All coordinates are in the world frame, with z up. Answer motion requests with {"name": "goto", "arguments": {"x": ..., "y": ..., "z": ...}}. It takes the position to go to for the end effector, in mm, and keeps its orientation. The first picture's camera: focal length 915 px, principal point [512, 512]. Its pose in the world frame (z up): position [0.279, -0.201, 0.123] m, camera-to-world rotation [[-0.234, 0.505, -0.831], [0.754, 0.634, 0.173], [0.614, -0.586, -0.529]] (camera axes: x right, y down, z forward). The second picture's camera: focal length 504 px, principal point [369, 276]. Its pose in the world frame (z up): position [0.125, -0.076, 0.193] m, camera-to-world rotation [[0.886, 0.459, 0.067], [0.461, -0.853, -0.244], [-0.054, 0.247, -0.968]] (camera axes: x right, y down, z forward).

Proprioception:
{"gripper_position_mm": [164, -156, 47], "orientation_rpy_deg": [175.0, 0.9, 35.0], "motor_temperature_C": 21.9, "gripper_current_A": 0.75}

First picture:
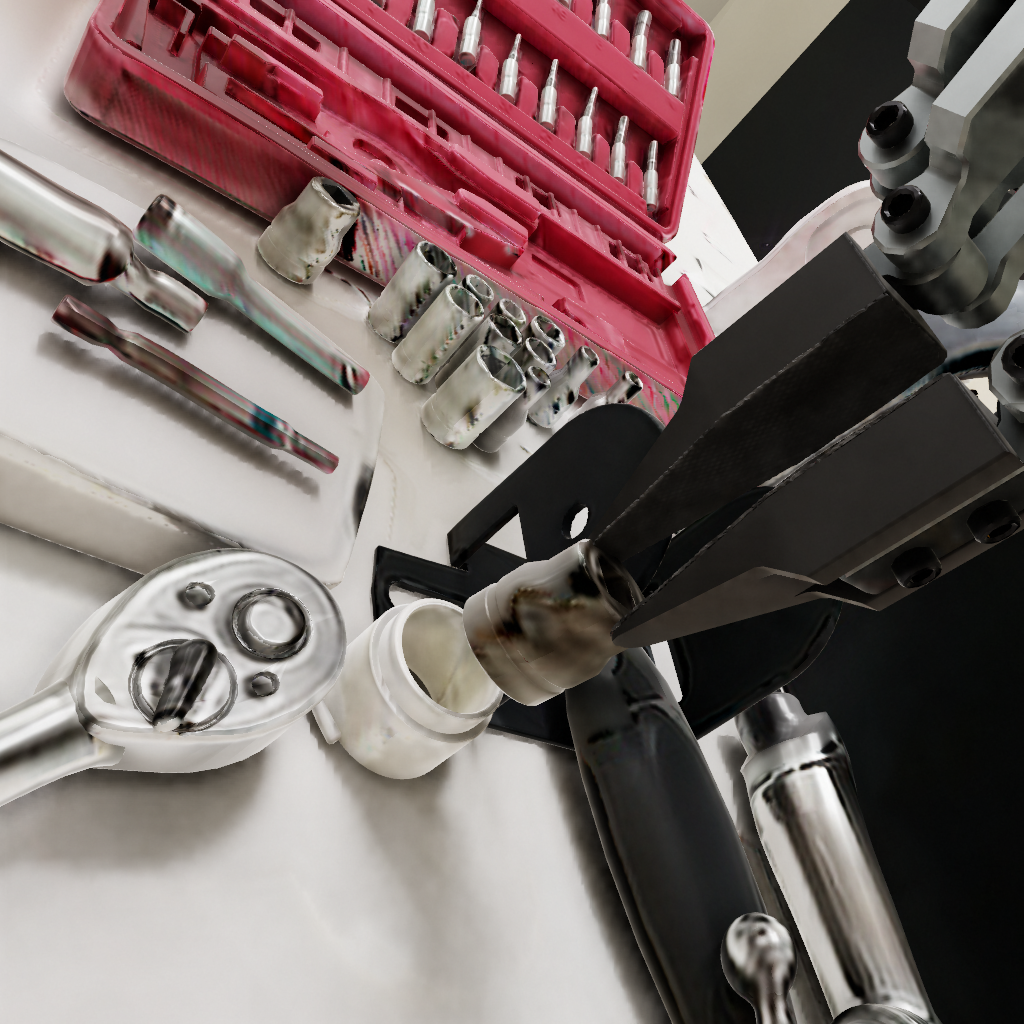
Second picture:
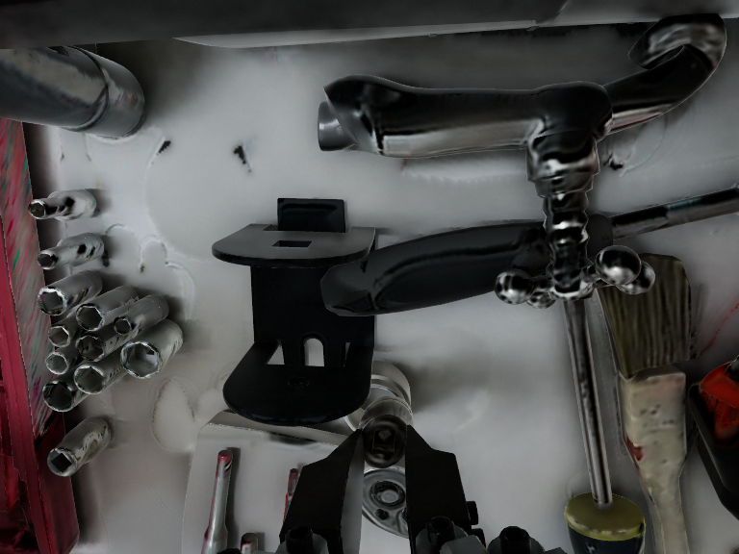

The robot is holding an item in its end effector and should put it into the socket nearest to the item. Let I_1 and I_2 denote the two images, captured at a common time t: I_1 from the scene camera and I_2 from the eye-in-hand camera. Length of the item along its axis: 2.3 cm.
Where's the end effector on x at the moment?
164 mm

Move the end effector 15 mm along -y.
{"name": "goto", "arguments": {"x": 164, "y": -171, "z": 47}}

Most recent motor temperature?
21.9 C
